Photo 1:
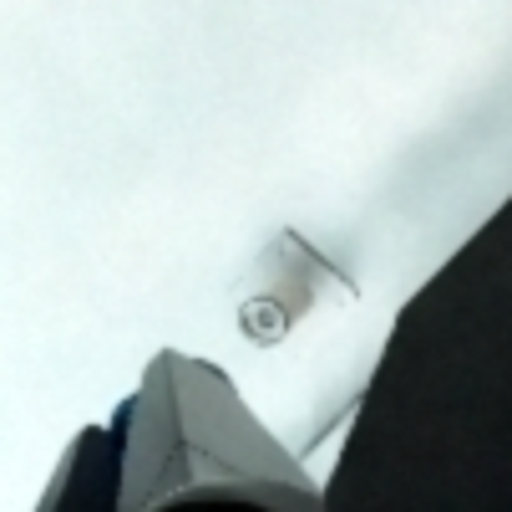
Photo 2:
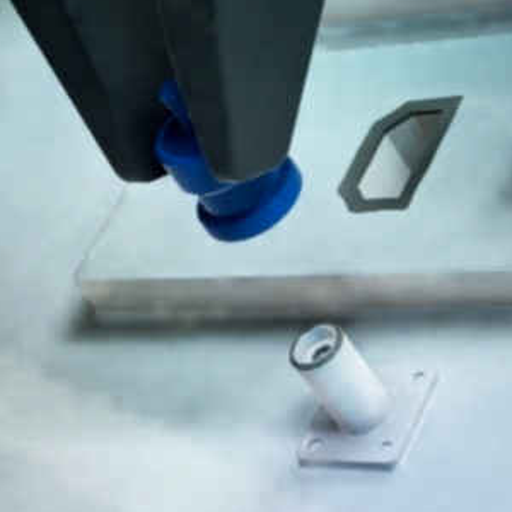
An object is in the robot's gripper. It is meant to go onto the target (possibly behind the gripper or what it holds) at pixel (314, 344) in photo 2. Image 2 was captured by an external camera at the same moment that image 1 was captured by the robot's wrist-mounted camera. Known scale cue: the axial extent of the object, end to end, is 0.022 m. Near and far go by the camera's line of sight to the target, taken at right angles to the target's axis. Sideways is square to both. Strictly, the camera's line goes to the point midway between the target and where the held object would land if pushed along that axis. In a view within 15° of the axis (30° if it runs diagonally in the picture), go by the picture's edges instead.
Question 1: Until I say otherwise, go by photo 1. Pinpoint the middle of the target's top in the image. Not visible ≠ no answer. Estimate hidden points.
[262, 322]
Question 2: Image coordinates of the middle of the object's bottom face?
[194, 405]
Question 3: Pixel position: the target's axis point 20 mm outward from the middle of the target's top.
[219, 358]
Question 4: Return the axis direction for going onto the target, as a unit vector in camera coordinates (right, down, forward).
[0.41, -0.03, 0.91]
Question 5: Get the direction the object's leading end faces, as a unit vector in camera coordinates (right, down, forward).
[0.40, -0.03, 0.92]
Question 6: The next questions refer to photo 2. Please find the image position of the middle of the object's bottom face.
[255, 203]
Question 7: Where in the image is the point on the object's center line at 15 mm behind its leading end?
[197, 124]
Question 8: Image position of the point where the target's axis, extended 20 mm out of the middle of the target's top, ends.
[243, 248]
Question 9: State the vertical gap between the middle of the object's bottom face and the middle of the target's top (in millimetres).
26
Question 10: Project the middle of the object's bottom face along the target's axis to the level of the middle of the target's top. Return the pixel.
[349, 332]
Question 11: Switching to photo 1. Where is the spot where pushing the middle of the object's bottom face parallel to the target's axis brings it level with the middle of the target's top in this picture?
[253, 352]
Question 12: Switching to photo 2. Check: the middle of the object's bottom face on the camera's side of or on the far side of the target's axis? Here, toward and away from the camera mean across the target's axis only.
Camera's side
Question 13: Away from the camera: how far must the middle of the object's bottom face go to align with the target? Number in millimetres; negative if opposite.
2
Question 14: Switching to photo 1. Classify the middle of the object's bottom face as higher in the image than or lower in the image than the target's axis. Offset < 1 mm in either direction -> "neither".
Lower
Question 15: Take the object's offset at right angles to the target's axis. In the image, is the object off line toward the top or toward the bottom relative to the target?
Toward the bottom
